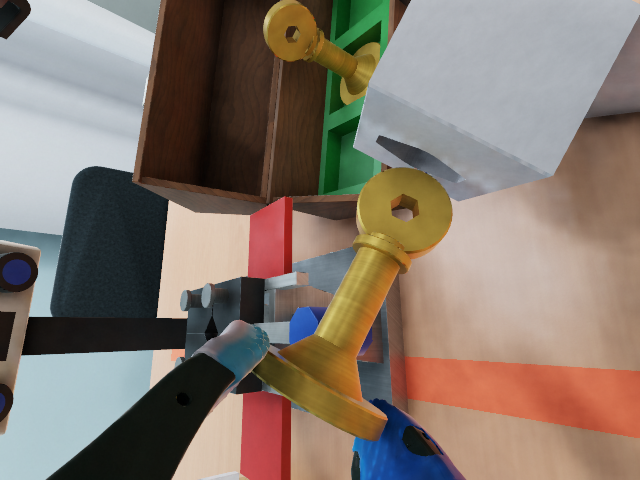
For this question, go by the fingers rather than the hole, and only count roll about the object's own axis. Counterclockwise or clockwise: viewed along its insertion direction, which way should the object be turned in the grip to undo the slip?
It should be turned clockwise in the grip.
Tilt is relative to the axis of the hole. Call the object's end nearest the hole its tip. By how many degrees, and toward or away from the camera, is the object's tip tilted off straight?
17 degrees, away from the camera.
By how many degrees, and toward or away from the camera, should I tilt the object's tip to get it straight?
17 degrees, toward the camera.
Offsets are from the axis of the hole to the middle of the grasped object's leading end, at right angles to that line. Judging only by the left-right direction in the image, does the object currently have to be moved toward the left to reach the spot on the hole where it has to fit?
Yes
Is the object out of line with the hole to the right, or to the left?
right
